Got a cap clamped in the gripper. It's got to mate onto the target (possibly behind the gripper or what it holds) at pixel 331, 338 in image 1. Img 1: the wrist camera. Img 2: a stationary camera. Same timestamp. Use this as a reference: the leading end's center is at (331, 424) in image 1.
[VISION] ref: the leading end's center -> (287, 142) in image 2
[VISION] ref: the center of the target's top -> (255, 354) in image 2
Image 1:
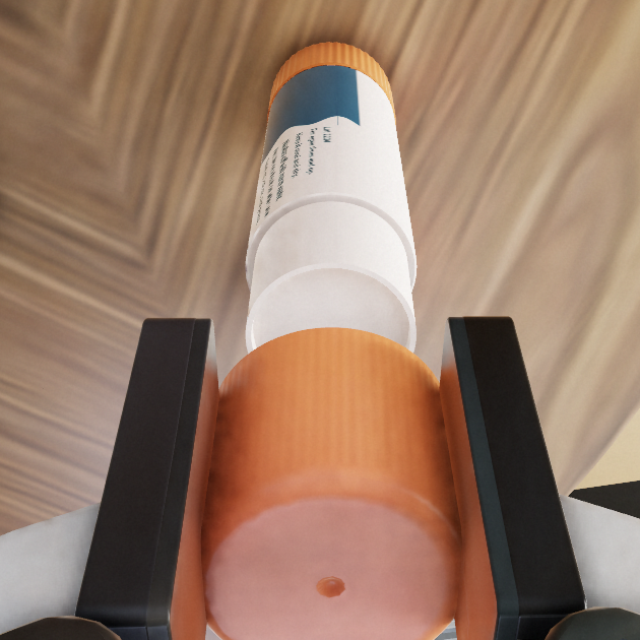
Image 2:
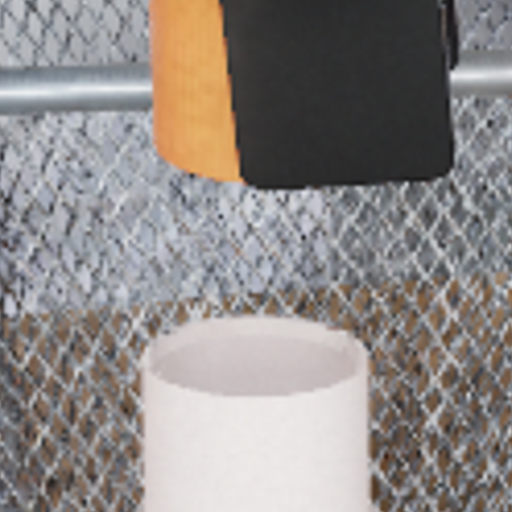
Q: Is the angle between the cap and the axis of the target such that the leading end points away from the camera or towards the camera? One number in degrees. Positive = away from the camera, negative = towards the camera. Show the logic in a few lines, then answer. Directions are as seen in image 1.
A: If it were straight, the cap would be seen about 39° from end-on
It's seen about 39° from end-on
Its tail end leans 39 - 39 = 0°
So: 0
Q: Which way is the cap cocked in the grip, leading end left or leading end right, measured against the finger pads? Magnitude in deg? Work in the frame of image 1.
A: right, 1 degree
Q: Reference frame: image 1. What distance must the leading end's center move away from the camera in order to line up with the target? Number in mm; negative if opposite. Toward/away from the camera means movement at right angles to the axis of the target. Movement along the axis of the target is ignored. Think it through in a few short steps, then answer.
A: Image 1: leading end at (331, 424), target at (331, 338)
Image 2: leading end at (287, 142), target at (255, 354)
Let g be the gap along the axis, d the offset away from image 1's camera, and s the offset to the right in image 1
s ≈ 0.0 mm
In image 1 it looks 10.1 mm out along the axis: 0.55 g + 0.83 d = 10.1
In image 2 it looks 22.2 mm out along the axis: 0.93 g + 0.02 d - 0.36 s = 22.2
Solving: g = 24.0 mm, d = -3.7 mm
So: 3.7
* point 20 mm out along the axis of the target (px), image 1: (331, 428)
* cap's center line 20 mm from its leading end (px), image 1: (331, 553)
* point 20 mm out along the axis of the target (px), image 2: (251, 177)
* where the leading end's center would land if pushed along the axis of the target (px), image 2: (290, 355)
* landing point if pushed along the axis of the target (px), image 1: (331, 315)
